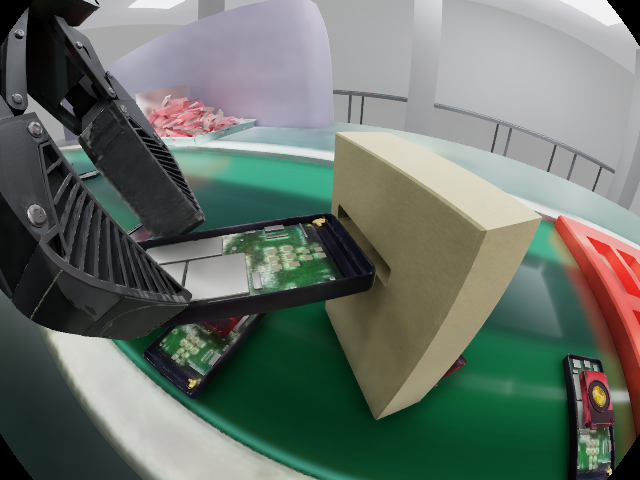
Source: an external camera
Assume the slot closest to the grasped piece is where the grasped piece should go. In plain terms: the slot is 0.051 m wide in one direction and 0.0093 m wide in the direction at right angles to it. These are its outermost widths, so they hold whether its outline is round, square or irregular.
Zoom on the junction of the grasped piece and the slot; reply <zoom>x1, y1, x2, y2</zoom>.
<zoom>110, 30, 490, 410</zoom>
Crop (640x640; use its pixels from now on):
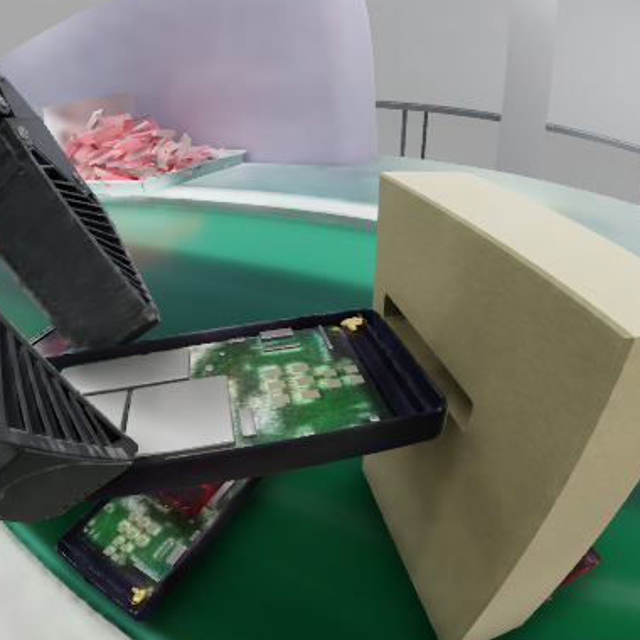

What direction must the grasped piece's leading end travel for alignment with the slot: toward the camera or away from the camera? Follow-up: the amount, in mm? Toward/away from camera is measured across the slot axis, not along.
2 mm toward

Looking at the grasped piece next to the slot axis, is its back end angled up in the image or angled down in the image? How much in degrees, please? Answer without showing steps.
0°

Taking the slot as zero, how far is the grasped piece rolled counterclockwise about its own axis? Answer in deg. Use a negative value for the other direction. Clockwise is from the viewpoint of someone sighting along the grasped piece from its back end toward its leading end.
+3

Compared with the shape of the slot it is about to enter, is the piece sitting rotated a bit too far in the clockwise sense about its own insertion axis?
No

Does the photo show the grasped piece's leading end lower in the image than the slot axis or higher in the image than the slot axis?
Lower

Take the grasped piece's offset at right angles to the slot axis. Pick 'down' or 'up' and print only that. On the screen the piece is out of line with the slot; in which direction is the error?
down

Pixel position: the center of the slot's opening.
(420, 353)

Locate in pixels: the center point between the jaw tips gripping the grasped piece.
(123, 410)

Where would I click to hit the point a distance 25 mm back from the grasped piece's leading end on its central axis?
(309, 378)

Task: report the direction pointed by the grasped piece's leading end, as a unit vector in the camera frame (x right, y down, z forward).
[0.95, -0.15, 0.26]

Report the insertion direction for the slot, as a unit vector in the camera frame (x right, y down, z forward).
[0.95, -0.15, 0.26]

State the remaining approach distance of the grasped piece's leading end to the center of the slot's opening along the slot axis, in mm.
3 mm

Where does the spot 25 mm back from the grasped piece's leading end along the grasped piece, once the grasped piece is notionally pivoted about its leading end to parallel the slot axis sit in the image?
(309, 378)

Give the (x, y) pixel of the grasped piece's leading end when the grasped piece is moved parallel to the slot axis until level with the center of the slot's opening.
(418, 360)

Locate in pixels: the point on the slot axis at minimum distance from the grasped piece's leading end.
(408, 355)
